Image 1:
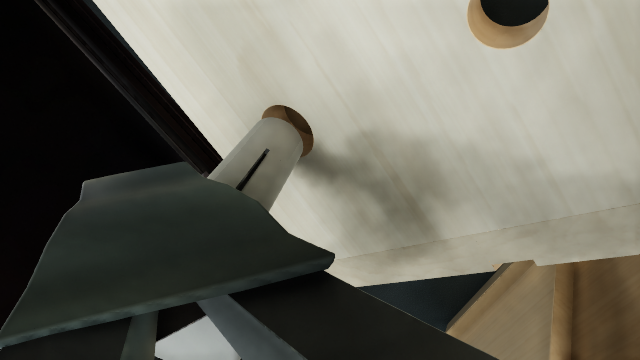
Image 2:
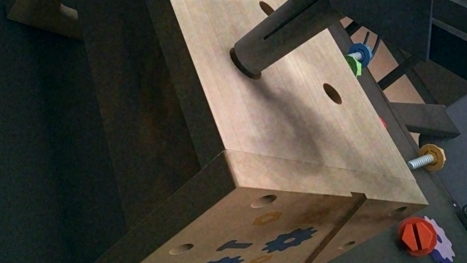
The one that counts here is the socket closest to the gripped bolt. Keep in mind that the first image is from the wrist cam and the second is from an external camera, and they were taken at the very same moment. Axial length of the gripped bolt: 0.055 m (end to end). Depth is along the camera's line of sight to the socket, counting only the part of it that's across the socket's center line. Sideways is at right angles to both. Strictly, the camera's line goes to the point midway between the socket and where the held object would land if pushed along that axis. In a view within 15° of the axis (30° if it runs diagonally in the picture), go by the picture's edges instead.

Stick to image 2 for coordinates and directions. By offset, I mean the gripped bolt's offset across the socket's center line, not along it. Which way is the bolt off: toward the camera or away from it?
Toward the camera, 1.7 mm.
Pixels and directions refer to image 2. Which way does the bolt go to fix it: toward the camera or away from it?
Away from the camera, 1.7 mm.
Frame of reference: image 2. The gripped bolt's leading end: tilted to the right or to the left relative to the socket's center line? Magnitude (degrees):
8.1° left
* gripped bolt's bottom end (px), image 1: (278, 140)
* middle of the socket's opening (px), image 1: (286, 132)
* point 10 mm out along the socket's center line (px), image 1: (266, 152)
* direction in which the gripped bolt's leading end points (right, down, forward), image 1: [0.32, -0.61, 0.72]
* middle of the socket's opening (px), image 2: (245, 63)
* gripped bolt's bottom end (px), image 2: (246, 58)
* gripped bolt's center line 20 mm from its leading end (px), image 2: (287, 28)
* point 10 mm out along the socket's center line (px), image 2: (263, 46)
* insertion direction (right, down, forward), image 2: [-0.63, 0.57, 0.53]
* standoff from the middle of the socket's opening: 2.4 mm
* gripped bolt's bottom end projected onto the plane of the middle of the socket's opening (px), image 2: (242, 62)
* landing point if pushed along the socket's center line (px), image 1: (282, 135)
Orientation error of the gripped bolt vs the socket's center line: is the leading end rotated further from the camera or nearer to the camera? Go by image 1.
further
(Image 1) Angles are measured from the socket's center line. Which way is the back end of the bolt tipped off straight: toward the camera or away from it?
The back end is tipped toward the camera.
